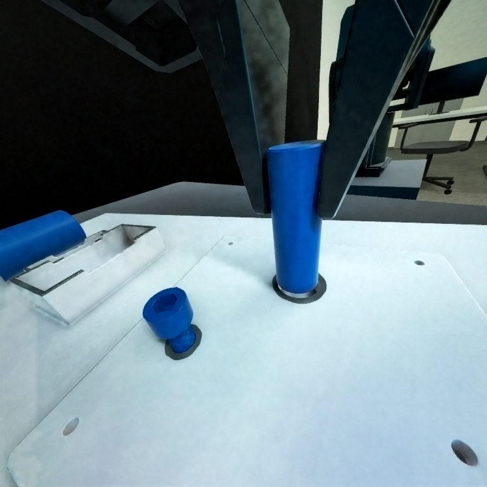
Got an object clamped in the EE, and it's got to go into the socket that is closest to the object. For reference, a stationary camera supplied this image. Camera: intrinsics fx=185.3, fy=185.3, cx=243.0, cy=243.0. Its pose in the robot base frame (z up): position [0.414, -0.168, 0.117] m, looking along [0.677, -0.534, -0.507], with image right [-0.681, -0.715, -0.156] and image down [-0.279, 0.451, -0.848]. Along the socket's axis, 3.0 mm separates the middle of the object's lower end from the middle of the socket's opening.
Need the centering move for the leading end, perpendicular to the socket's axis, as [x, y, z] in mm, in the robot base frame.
[0.4, -1.7, 0.0]
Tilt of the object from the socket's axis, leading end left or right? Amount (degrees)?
0°
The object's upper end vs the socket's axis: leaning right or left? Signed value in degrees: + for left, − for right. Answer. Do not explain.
0
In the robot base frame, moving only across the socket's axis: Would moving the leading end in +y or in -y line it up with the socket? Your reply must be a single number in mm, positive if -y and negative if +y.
1.7
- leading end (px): (296, 279)
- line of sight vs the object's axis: 47°
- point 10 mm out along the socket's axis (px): (298, 263)
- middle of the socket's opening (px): (298, 282)
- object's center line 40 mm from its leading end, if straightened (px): (295, 179)
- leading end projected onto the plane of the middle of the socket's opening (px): (296, 285)
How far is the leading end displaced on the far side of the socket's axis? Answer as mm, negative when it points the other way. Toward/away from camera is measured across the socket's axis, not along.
-1.7
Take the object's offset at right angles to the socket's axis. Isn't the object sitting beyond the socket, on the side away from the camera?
No
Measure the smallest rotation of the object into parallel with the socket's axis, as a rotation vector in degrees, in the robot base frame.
[0, 0, 0]
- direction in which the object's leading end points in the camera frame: [0.15, 0.84, 0.51]
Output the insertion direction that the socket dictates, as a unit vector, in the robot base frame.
[0.00, 0.00, -1.00]
